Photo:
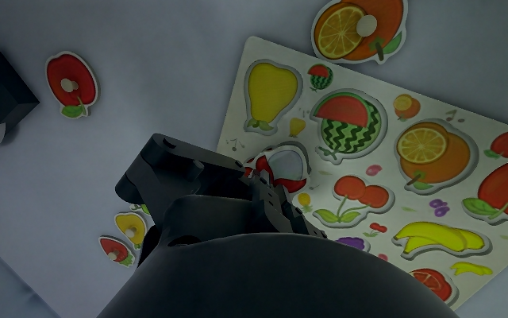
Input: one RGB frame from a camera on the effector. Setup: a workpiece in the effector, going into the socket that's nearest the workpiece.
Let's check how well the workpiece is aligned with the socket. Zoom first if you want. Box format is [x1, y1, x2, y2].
[200, 110, 360, 270]
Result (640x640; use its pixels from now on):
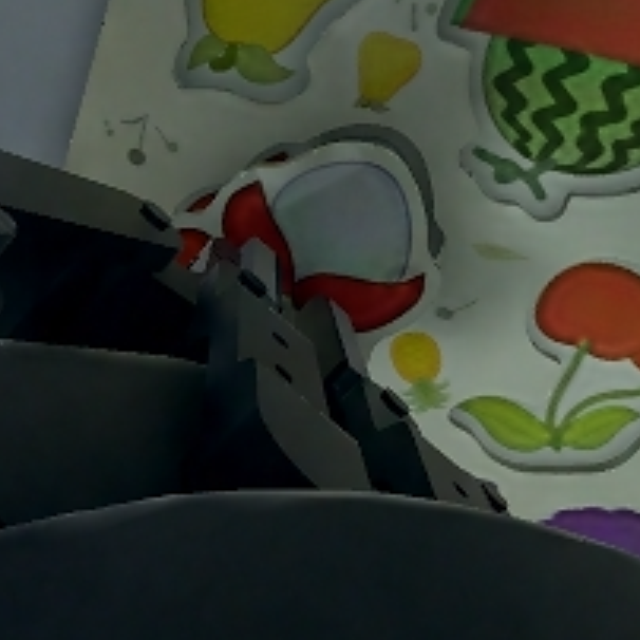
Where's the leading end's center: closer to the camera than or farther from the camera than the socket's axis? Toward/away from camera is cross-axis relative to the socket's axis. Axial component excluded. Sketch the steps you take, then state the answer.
Leading end at (280, 291), socket at (301, 256)
Gap along the axis ≈ 26.3 mm
Pushed straight in, it lands at (291, 243)
Its miss has a component of 9.8 px closer to the camera
Scale that way ≈ 3.67 px/mm
Offset = 9.8 / 3.67 = 2.7 mm
Final answer: Closer
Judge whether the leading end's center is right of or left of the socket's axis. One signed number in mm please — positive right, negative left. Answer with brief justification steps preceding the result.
Leading end at (280, 291), socket at (301, 256)
Gap along the axis ≈ 26.3 mm
Pushed straight in, it lands at (291, 243)
Its miss has a component of 11.8 px left
Scale that way ≈ 4.06 px/mm
Offset = 11.8 / 4.06 = 2.9 mm
Final answer: -2.9
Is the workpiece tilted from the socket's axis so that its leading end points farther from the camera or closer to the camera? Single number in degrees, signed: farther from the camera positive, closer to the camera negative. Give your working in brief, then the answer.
Leading end at (280, 291)
10 mm back along its center line: (278, 310)
If it were straight, that would be at (274, 314)
The difference has a component of 4.2 px closer to the camera
At about 4.28 px/mm, that's 4.2 / 4.28 = 1.0 mm
Its rear end leans asin(1.0 / 10) = 6° that way, so its leading end points farther from the camera
Final answer: 6
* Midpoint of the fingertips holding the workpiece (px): (266, 320)
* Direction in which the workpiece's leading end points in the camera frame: [0.11, -0.27, 0.96]
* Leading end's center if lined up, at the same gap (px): (290, 305)
